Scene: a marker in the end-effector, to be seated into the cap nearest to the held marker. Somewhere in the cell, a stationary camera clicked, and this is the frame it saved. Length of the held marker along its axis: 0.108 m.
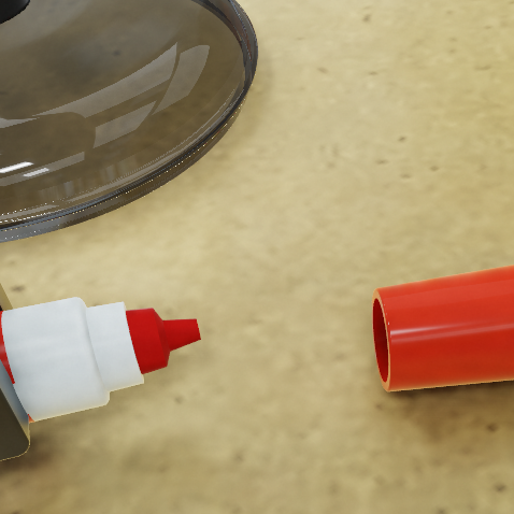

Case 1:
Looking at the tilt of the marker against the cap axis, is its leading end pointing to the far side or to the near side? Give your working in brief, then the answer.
If it were straight, the marker would be seen about 93° from end-on
It's seen about 88° from end-on
Its back end leans 93 - 88 = 5° to the near side, so its leading end points to the far side
So: far side
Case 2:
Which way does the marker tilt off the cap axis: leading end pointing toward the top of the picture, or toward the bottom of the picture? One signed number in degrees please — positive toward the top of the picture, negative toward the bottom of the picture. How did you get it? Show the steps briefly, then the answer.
Leading end at (198, 329)
20 mm back along its center line: (67, 356)
If it were straight, that would be at (67, 346)
The difference has a component of 10.9 px toward the bottom of the picture
At about 6.81 px/mm, that's 10.9 / 6.81 = 1.6 mm
Its back end leans asin(1.6 / 20) = 5° that way, so its leading end points toward the top of the picture
So: 5
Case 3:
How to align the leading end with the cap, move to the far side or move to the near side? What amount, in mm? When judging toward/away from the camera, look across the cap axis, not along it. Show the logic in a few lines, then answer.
Leading end at (198, 329), cap at (380, 340)
Gap along the axis ≈ 28.2 mm
Pushed straight in, it lands at (380, 305)
Its miss has a component of 3.8 px to the near side
Scale that way ≈ 1.0 px/mm
Offset = 3.8 / 1.0 = 3.8 mm
So: far side, 3.8 mm
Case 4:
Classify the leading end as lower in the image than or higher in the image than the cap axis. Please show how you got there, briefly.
Leading end at (198, 329), cap at (380, 340)
Gap along the axis ≈ 28.2 mm
Pushed straight in, it lands at (380, 305)
Its miss has a component of 35.3 px toward the top of the picture
Scale that way ≈ 6.51 px/mm
Offset = 35.3 / 6.51 = 5.4 mm
So: higher
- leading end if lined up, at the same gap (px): (205, 364)
